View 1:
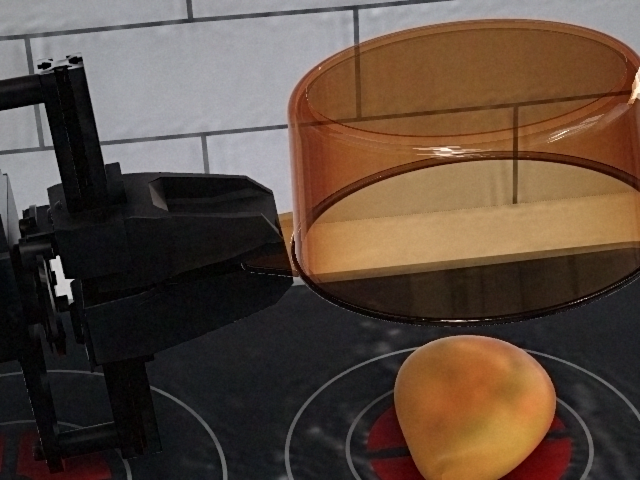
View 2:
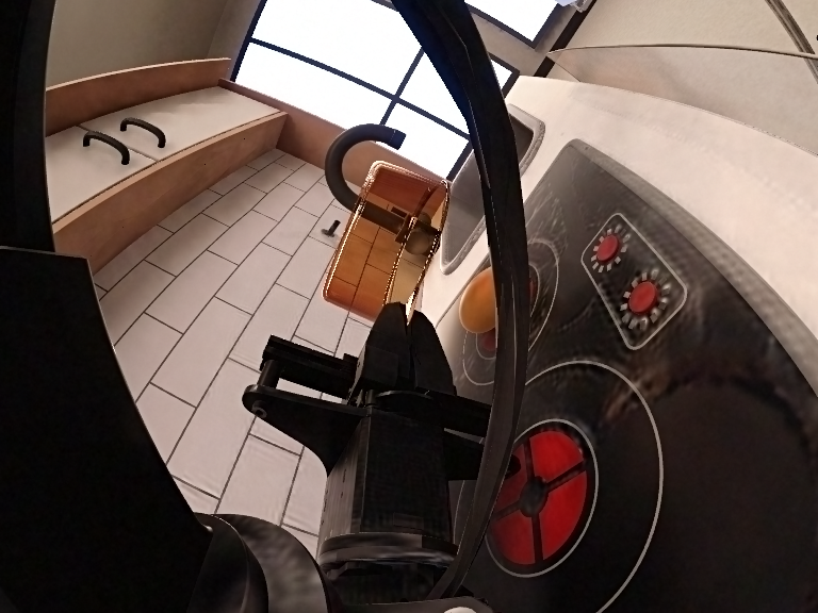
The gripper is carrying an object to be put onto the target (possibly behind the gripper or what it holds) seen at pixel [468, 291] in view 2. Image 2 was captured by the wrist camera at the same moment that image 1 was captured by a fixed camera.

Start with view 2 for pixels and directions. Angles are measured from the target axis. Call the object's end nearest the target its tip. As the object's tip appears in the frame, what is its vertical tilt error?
Tip tilted up
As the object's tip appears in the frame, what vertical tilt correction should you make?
Tip tilted down
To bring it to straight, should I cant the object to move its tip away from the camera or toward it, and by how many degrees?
Tip toward the camera, 1.5°
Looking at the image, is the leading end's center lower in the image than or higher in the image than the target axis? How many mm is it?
Higher, 4.7 mm
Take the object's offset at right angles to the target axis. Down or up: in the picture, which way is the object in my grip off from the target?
up
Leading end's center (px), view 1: (478, 233)
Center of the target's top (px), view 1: (464, 357)
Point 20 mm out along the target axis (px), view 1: (464, 286)
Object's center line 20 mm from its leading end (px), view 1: (471, 151)
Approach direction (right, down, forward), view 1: [0.05, 0.87, 0.49]
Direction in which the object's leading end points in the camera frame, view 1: [0.12, 0.89, 0.44]
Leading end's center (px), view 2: (414, 254)
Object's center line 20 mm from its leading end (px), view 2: (379, 240)
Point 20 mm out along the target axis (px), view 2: (436, 275)
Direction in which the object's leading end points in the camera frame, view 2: [0.91, 0.34, 0.23]
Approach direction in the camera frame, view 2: [0.88, 0.42, 0.21]
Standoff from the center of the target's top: 36.1 mm
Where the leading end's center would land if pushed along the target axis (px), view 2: (471, 284)
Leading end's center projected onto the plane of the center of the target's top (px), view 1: (478, 365)
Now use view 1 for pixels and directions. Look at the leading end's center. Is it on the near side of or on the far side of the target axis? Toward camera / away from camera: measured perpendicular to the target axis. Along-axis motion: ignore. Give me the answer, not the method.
Near side
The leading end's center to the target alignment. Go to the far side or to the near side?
Far side
